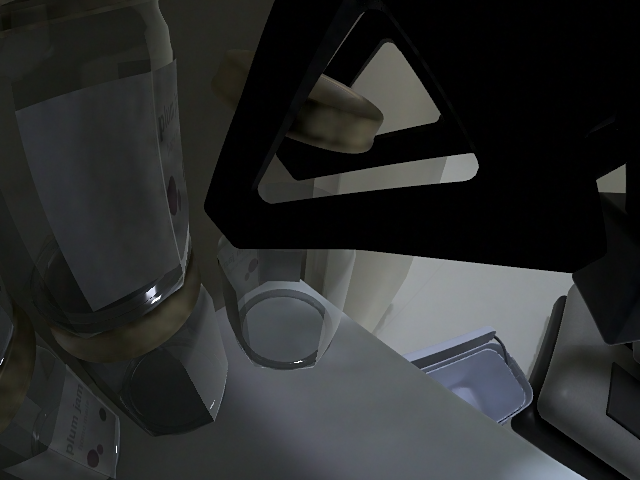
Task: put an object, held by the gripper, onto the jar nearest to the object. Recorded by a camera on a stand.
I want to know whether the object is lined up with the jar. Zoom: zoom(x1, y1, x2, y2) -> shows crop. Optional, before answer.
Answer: zoom(170, 20, 430, 280)
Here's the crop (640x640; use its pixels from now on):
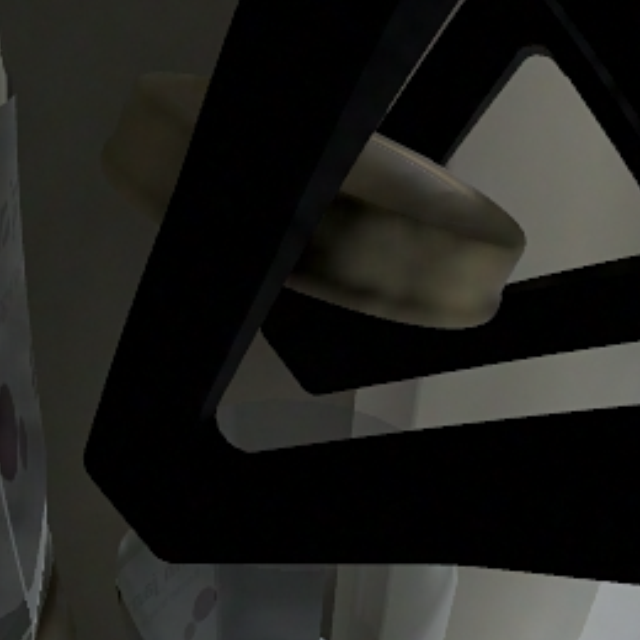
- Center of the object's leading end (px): [304, 217]
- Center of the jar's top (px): [292, 470]
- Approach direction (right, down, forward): [-0.10, 0.79, 0.61]
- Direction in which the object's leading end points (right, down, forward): [-0.41, 0.71, 0.57]
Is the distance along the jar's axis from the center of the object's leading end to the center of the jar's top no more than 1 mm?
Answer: No
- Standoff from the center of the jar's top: 34.0 mm
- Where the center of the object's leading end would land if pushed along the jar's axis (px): [288, 469]
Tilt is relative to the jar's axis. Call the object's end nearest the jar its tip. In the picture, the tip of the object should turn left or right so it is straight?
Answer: right
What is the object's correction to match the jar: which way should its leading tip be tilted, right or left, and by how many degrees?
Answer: Right, 18 degrees
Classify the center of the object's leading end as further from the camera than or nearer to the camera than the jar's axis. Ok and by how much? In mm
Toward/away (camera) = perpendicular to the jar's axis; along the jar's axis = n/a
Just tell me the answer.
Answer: Further, 0.3 mm
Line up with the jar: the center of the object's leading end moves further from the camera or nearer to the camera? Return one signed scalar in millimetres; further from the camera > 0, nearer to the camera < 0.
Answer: -0.3
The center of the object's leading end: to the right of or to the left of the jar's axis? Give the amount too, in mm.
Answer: Left, 0.4 mm
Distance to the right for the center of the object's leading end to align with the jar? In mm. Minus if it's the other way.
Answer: +0.4
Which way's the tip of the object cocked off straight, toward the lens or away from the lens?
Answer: Away
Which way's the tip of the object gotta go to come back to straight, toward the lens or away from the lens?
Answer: Toward
